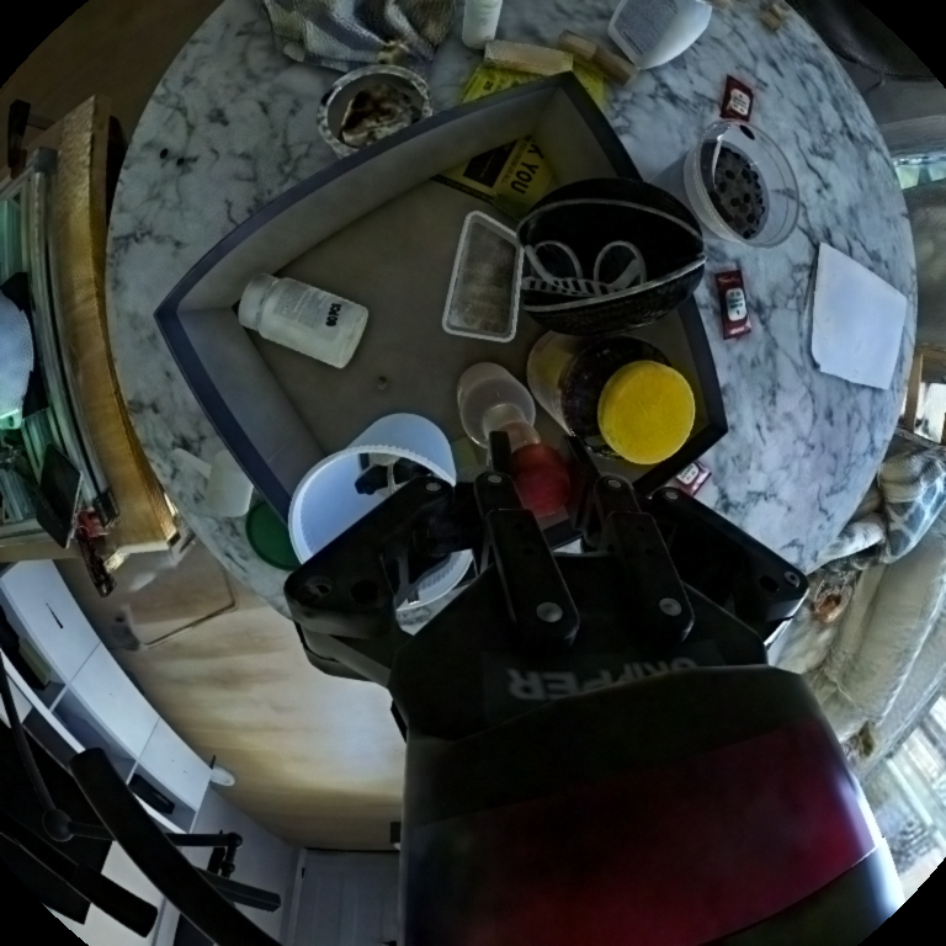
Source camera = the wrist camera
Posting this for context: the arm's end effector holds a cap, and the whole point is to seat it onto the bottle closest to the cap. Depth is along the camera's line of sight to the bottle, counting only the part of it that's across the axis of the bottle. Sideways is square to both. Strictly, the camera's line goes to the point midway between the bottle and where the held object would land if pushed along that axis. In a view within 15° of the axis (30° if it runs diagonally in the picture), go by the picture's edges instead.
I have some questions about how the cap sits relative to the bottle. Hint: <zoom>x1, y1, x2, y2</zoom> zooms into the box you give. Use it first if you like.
<zoom>450, 380, 590, 520</zoom>
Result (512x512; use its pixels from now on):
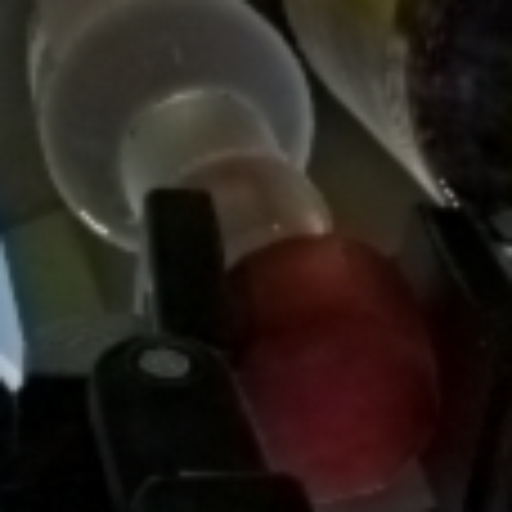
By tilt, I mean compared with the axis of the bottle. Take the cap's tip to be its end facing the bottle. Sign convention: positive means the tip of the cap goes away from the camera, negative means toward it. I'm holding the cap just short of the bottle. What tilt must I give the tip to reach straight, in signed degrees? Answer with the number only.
11
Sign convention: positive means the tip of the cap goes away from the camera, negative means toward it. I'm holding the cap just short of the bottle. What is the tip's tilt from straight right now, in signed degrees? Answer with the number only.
-11
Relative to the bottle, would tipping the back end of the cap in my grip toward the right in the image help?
Yes
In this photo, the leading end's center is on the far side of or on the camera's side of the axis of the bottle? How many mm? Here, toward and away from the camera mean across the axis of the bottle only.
camera's side, 6 mm
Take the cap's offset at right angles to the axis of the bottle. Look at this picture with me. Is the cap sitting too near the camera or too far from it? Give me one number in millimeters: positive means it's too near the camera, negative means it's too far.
+6 mm
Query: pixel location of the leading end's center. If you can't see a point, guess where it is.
[307, 330]
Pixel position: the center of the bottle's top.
[265, 293]
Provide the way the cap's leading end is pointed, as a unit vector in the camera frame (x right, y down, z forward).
[-0.02, -0.58, 0.81]
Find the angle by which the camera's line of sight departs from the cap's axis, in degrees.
36°
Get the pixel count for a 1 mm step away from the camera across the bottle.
7.2
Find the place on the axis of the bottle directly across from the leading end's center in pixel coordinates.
[313, 387]
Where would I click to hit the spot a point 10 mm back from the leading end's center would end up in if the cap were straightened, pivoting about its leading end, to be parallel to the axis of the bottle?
[326, 366]
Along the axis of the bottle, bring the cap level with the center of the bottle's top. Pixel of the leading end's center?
[259, 243]
